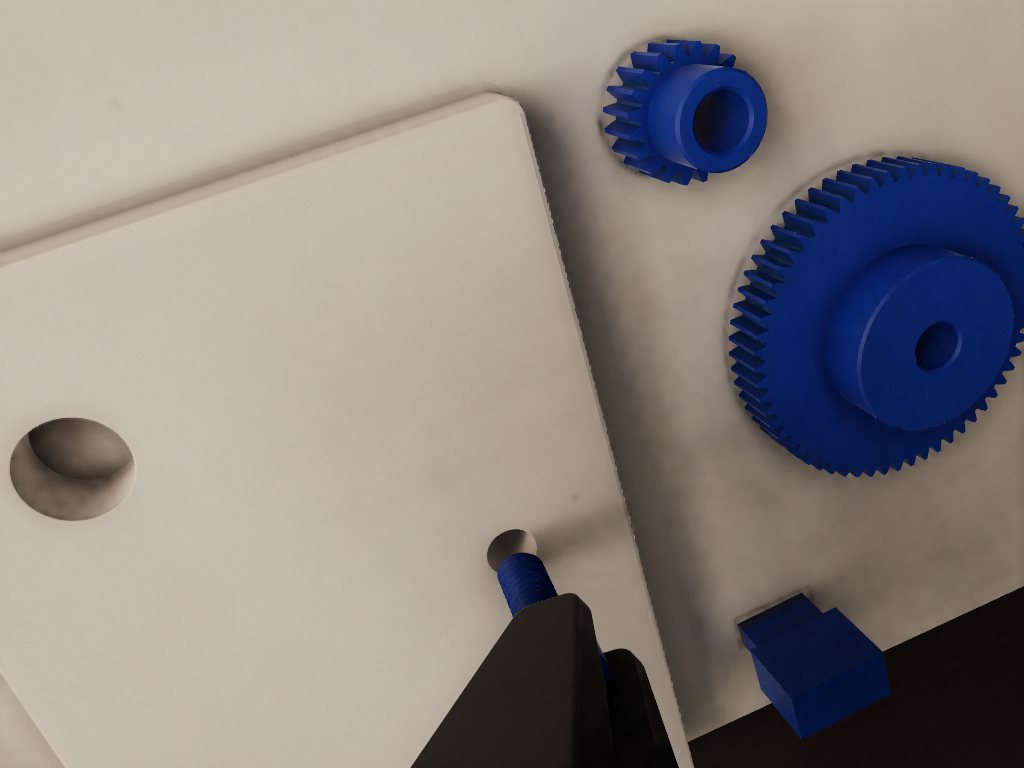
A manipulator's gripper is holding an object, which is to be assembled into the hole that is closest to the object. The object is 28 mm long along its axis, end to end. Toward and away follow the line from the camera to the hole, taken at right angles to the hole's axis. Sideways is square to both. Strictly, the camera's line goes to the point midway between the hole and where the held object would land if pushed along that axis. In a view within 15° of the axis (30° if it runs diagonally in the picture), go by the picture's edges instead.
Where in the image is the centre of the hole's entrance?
(512, 552)
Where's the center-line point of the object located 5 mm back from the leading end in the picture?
(527, 587)
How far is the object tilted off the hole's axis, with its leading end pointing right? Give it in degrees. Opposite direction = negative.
3
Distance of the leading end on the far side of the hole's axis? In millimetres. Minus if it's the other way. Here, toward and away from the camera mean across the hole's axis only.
0
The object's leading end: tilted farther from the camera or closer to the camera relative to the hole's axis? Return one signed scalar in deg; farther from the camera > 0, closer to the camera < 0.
-2
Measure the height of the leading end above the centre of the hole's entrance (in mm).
5 mm
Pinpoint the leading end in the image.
(520, 570)
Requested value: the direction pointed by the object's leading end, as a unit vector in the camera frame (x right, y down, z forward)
[-0.25, -0.41, 0.88]
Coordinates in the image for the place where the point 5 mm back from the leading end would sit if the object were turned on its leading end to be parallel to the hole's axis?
(528, 586)
